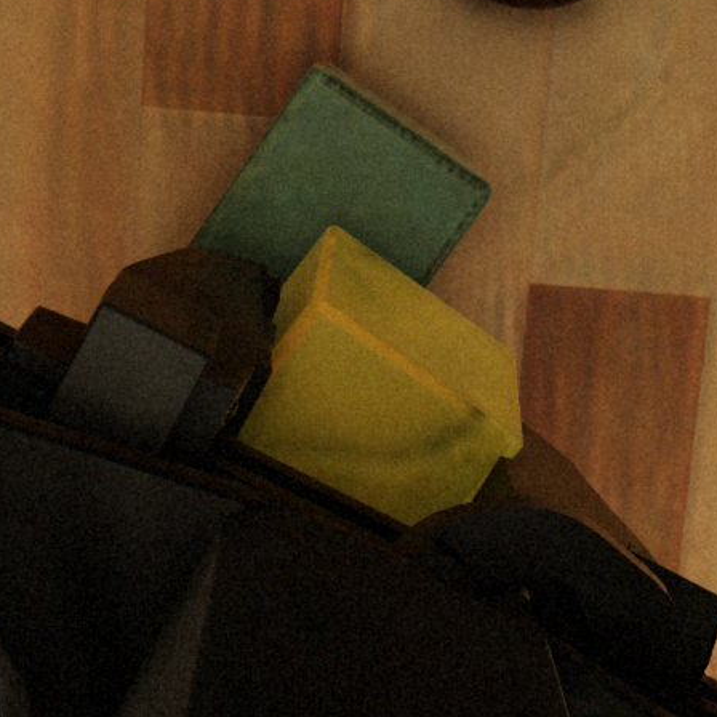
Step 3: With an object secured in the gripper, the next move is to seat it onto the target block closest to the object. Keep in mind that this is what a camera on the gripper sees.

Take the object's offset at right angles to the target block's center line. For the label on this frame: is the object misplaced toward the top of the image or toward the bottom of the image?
Bottom

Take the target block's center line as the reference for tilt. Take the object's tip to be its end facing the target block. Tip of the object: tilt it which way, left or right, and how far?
2° to the left

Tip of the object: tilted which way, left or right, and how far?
2° to the right

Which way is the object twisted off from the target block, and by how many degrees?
Clockwise, 2°

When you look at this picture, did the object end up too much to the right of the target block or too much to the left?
right

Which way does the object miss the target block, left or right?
right

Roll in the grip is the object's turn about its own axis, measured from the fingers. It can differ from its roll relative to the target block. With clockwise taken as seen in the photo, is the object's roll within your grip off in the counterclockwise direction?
No

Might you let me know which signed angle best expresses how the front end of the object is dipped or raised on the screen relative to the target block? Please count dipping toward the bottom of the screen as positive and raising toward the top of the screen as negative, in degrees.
-8°

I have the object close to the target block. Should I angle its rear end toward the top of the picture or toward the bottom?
Top
